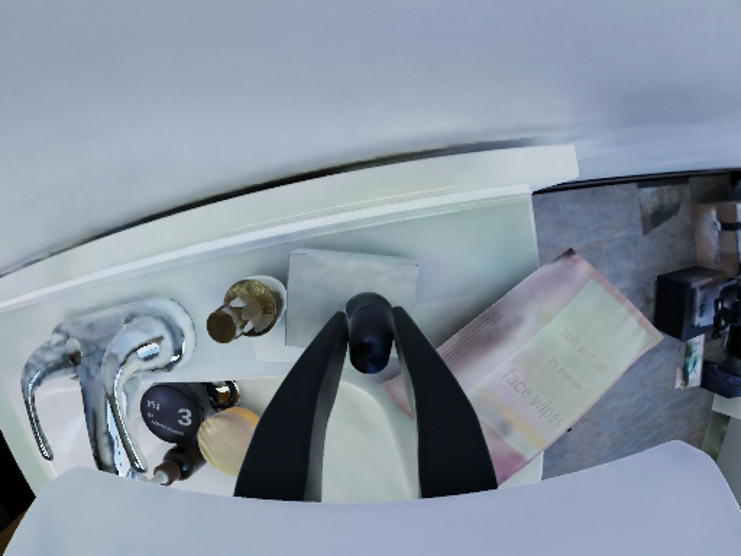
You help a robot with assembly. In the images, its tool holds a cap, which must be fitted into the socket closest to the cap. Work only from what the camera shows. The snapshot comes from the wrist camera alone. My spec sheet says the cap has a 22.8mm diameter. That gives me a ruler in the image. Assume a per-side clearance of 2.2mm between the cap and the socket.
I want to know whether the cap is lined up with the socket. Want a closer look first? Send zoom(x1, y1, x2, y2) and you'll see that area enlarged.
zoom(320, 230, 470, 380)
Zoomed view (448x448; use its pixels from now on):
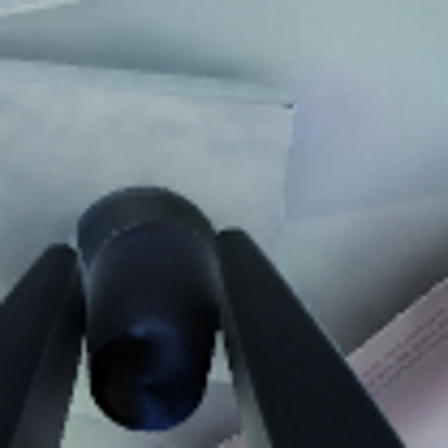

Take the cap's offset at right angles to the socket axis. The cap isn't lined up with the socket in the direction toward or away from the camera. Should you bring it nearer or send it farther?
Nearer

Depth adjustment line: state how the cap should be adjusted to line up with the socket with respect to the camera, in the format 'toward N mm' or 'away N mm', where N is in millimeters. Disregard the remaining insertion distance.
toward 1.9 mm

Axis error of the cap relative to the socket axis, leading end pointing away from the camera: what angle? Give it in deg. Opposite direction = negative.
-6.6

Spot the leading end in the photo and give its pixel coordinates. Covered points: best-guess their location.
(155, 284)

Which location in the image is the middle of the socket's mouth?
(143, 263)

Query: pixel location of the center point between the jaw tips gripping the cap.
(149, 299)

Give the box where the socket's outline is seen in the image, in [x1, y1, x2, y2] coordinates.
[66, 186, 222, 337]

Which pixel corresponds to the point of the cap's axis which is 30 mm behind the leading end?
(148, 366)

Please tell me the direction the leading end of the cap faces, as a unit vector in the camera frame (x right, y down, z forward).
[0.04, -0.27, 0.96]

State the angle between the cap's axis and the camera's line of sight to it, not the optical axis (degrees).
23.0°

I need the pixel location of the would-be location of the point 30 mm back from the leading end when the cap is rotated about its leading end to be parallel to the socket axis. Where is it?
(151, 343)

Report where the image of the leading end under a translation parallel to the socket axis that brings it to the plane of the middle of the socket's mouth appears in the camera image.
(155, 275)

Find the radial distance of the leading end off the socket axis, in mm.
2.9 mm
